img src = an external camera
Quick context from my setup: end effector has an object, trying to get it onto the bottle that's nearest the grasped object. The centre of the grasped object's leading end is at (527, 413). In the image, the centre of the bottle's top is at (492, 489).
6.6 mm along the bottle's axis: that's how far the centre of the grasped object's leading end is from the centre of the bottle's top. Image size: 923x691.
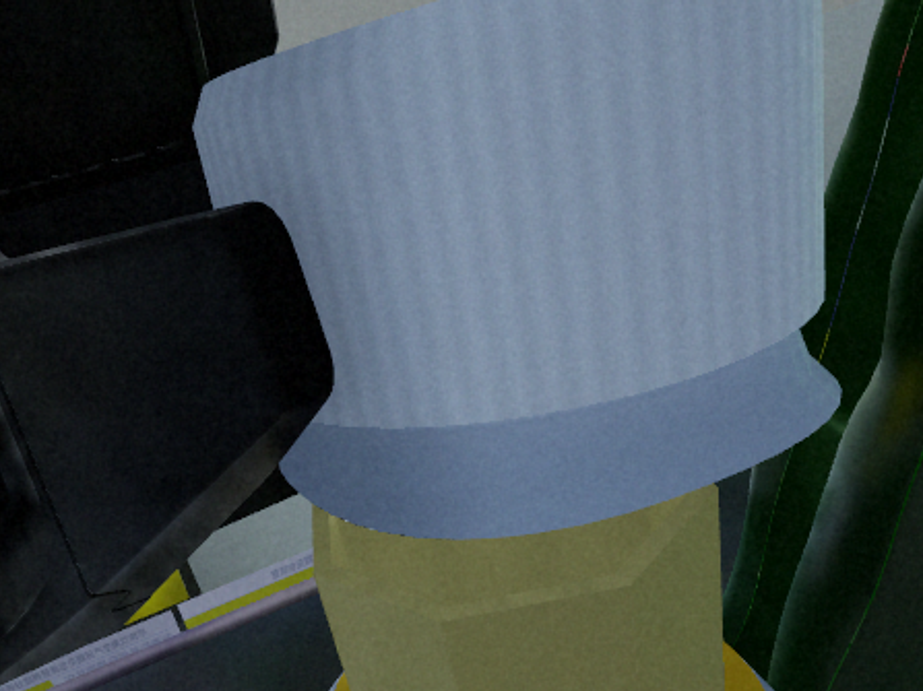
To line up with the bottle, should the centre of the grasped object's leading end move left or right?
Left
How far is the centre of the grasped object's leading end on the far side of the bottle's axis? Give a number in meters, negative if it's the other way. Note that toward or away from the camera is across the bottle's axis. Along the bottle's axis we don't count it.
-0.0009
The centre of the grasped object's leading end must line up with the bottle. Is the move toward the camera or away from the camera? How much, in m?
Away, 0.0009 m
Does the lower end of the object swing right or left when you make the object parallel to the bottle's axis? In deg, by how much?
Right, 1°
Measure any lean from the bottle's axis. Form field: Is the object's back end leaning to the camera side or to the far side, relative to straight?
The back end leans 8° to the far side.
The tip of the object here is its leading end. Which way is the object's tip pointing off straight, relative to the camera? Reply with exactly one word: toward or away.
toward
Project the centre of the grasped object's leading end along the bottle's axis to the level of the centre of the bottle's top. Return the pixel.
(538, 488)
